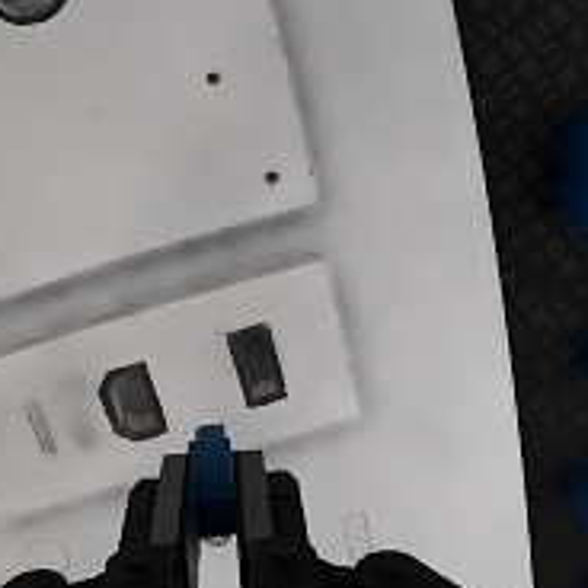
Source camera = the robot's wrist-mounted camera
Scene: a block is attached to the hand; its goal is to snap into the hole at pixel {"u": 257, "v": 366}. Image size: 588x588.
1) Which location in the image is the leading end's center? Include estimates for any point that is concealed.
x=216, y=458
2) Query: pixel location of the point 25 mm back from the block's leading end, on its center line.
x=215, y=516
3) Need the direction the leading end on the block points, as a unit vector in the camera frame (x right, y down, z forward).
[-0.06, -0.55, 0.83]
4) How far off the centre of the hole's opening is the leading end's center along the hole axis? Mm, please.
41.7 mm
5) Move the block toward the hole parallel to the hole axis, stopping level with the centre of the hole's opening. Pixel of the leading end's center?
x=206, y=386
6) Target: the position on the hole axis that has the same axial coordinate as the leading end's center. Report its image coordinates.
x=276, y=435
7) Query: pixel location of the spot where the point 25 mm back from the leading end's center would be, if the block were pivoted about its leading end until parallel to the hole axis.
x=224, y=514
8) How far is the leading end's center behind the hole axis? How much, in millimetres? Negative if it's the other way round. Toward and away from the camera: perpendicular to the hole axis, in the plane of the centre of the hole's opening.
2.7
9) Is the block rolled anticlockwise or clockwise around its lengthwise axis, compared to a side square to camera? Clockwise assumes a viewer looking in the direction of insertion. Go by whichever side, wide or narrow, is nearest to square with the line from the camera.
Anticlockwise
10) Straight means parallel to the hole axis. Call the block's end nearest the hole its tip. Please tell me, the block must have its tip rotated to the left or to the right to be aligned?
To the left.
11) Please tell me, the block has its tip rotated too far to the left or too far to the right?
Too far to the right.
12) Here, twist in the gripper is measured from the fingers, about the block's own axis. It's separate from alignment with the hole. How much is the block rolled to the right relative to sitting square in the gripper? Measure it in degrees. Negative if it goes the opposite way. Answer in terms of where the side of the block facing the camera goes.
-6
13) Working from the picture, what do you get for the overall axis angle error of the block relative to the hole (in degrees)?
5°
